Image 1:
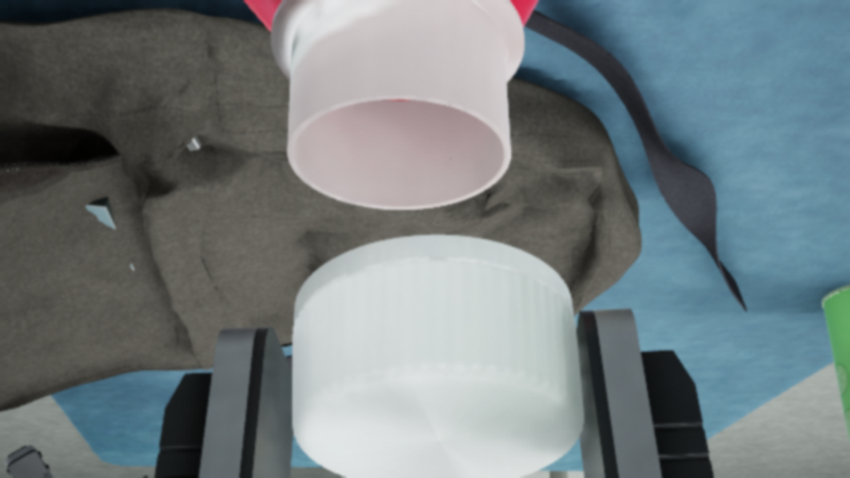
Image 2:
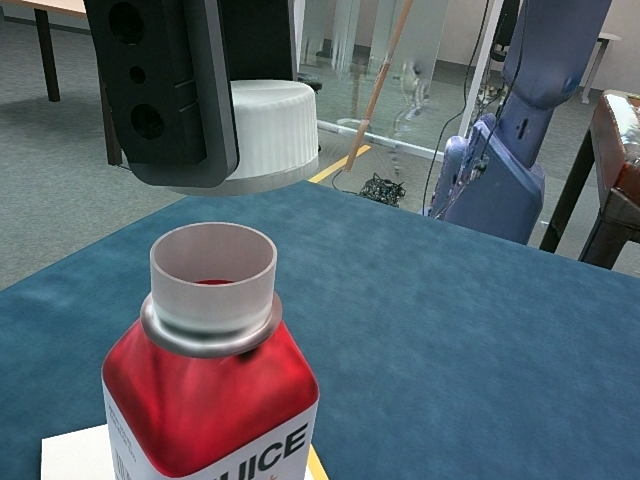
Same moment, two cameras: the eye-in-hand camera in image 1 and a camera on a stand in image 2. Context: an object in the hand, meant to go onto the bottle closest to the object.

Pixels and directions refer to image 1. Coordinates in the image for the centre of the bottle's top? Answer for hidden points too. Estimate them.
[399, 159]
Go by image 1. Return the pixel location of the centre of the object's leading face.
[433, 314]
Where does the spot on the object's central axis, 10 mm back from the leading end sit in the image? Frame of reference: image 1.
[435, 375]
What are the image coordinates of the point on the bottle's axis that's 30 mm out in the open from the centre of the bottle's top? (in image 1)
[400, 345]
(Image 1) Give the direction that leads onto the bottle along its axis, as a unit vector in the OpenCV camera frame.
[-0.01, -0.91, 0.42]
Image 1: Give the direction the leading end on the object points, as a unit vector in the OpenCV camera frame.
[-0.02, -0.82, 0.58]
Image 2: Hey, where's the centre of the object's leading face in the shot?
[240, 168]
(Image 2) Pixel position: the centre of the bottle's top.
[215, 250]
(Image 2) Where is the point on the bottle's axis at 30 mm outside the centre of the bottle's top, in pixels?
[216, 148]
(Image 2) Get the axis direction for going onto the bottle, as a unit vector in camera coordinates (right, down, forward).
[-0.12, 0.86, 0.50]
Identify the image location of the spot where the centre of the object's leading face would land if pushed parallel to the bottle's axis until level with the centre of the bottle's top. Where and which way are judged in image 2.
[237, 246]
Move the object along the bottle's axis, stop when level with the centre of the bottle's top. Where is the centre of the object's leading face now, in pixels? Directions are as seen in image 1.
[431, 172]
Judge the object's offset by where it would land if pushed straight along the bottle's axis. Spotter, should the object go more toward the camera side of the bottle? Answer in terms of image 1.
Yes
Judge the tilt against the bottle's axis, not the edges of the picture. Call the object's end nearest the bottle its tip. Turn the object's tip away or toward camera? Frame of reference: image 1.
toward
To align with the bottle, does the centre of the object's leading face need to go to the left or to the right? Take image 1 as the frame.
Left
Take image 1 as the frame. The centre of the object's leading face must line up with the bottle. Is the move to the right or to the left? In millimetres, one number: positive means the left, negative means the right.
4.8
